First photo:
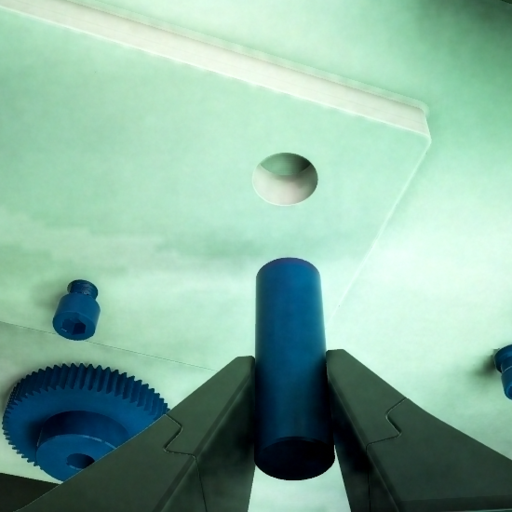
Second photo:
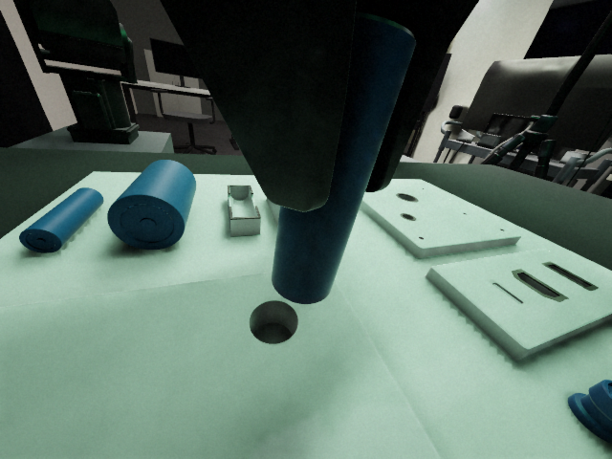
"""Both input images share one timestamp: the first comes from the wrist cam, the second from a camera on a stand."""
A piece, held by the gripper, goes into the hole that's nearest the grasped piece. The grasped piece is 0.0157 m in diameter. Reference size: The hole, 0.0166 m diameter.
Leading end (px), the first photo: (288, 279)
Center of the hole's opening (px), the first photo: (285, 180)
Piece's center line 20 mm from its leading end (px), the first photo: (290, 343)
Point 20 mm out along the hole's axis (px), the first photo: (285, 229)
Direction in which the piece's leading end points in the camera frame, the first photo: [0.01, -0.68, 0.73]
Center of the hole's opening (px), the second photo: (274, 320)
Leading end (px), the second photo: (301, 280)
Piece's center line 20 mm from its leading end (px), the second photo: (317, 213)
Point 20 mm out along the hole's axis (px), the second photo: (278, 279)
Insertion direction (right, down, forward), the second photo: [-0.14, 0.84, 0.52]
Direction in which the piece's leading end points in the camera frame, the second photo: [-0.17, 0.83, 0.53]
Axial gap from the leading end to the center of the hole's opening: 27.4 mm
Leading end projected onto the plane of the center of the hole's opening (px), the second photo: (291, 340)
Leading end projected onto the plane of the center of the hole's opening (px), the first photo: (288, 208)
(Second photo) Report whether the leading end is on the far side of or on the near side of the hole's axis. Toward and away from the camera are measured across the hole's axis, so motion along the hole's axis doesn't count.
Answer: Near side
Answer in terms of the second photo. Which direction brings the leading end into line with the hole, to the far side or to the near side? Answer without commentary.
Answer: Far side
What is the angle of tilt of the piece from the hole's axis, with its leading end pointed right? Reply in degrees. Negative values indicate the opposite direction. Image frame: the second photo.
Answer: -2
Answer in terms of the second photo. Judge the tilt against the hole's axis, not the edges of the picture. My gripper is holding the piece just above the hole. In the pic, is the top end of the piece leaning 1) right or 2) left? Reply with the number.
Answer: 1
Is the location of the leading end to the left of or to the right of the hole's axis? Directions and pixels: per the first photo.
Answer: Right
